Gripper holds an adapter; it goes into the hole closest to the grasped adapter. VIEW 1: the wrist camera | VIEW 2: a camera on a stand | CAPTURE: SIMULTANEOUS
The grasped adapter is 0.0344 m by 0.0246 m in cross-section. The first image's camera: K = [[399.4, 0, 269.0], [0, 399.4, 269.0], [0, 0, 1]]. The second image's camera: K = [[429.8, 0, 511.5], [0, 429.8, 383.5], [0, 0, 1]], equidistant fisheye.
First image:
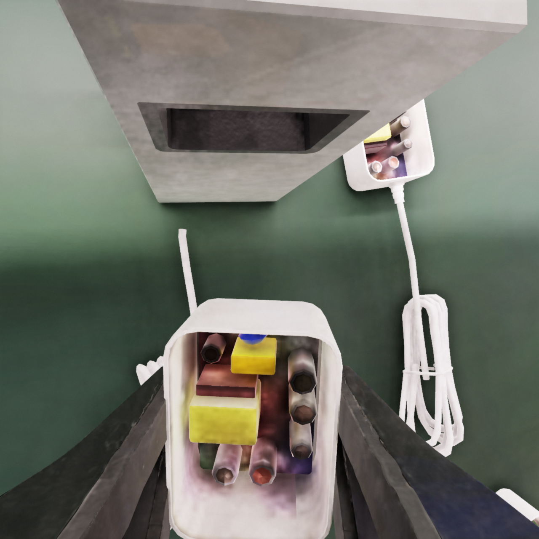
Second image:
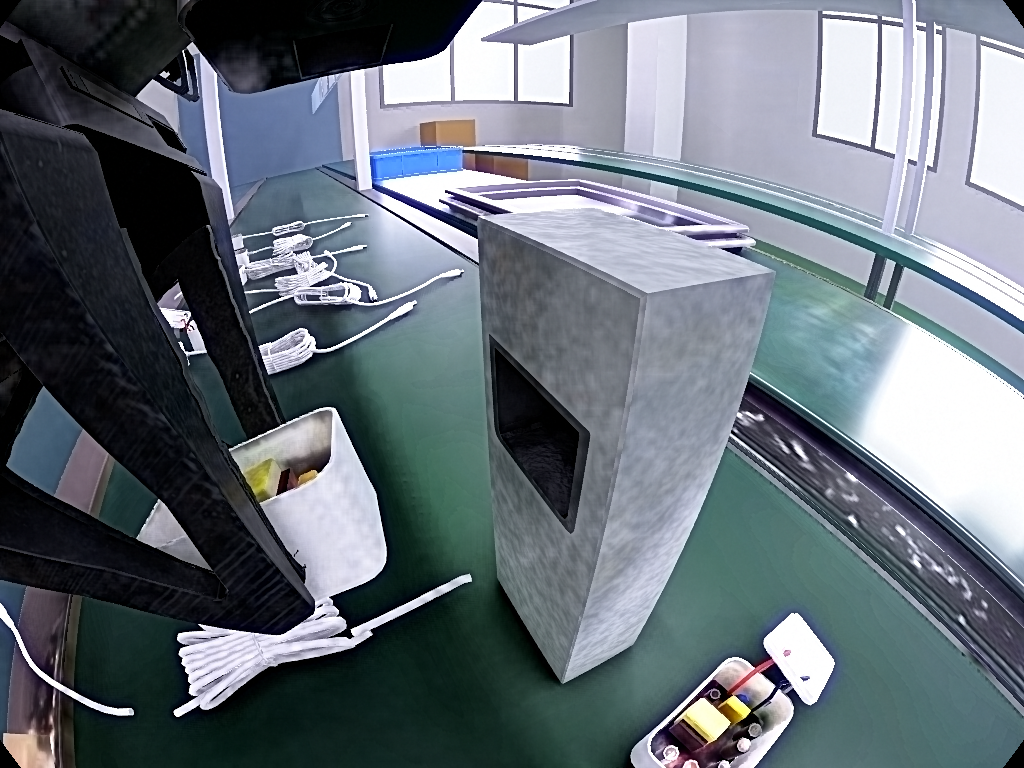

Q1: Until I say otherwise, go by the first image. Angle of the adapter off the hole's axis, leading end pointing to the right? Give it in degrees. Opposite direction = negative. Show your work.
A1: Leading end at (257, 309)
50 mm back along its center line: (252, 508)
If it were straight, that would be at (266, 536)
The difference has a component of 13.3 px to the left
At about 4.35 px/mm, that's 13.3 / 4.35 = 3.1 mm
Its tail end leans asin(3.1 / 50) = 4° that way, so its leading end points to the right
=> 4
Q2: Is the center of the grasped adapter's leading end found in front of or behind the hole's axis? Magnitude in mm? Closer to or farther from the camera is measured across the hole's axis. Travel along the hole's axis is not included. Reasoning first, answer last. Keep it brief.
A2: The first image: leading end at (257, 309), hole at (248, 133)
The second image: leading end at (362, 479), hole at (530, 433)
Let g be the gap along the axis, d the offset away from the first image's camera, and s the offset to the right in the first image
s ≈ 0.4 mm
In the first image it looks 36.0 mm out along the axis: 0.95 g + 0.3 d = 36.0
In the second image it looks -1.4 mm across the axis (down is positive): 0.83 d + 0.56 s = -1.4
Solving: g = 38.5 mm, d = -2.0 mm
=> 2.0 mm in front
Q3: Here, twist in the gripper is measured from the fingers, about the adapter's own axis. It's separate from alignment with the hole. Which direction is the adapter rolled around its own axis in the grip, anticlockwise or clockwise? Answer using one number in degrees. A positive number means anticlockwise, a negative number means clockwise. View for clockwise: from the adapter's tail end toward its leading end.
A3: 3
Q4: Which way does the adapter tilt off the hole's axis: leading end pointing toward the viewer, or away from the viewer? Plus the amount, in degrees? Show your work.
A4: If it were straight, the adapter would be seen about 97° from end-on
It's seen about 107° from end-on
Its tail end leans 107 - 97 = 10° away from the viewer, so its leading end points toward the viewer
=> 10° toward
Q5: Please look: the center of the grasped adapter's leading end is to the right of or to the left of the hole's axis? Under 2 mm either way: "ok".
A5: ok
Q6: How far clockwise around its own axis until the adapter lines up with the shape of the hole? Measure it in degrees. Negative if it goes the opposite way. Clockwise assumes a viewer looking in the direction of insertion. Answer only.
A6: 14
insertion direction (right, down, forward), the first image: [-0.04, -1.00, -0.03]
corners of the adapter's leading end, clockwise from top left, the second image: (336, 404), (380, 488), (396, 564), (335, 464)
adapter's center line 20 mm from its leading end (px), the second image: (279, 514)
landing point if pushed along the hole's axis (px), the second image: (530, 426)
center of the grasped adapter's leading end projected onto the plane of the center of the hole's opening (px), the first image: (249, 130)
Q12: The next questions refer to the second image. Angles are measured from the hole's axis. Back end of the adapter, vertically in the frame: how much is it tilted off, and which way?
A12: 6°, down
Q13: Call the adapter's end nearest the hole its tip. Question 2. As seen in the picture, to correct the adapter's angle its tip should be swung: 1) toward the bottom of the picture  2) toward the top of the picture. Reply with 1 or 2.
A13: 1
